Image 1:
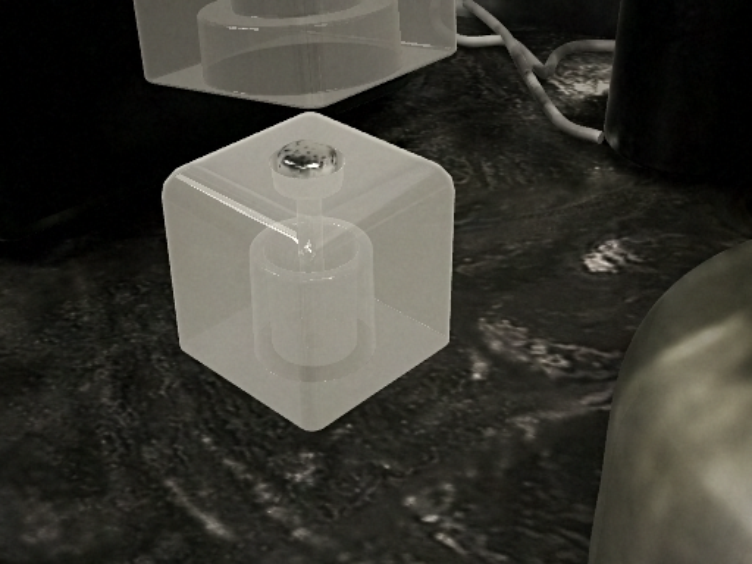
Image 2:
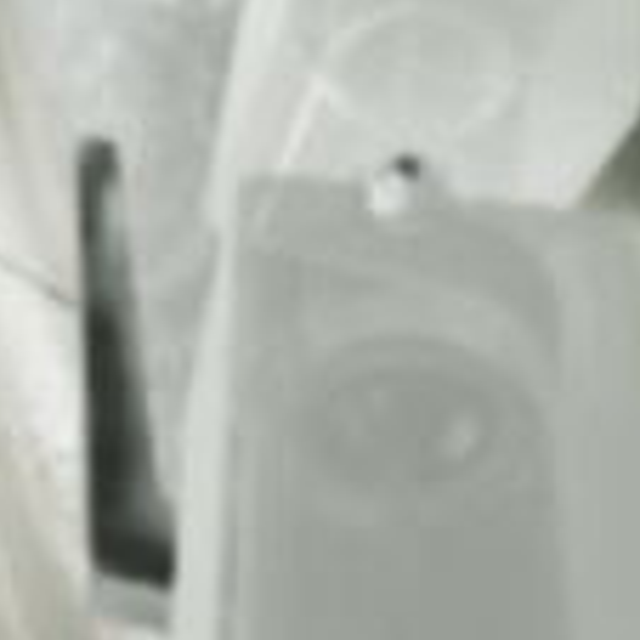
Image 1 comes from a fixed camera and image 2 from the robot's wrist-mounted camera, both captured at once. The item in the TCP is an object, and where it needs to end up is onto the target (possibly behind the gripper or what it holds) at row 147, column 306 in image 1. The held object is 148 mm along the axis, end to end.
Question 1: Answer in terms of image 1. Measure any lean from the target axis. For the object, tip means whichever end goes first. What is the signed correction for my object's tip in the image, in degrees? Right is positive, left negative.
-3°
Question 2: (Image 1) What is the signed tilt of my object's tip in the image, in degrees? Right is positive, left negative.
3°
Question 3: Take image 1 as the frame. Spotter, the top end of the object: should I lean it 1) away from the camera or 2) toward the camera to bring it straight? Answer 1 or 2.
2
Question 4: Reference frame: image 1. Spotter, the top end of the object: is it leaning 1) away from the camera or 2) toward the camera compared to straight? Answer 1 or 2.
1
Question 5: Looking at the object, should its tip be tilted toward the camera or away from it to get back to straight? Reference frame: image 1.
away
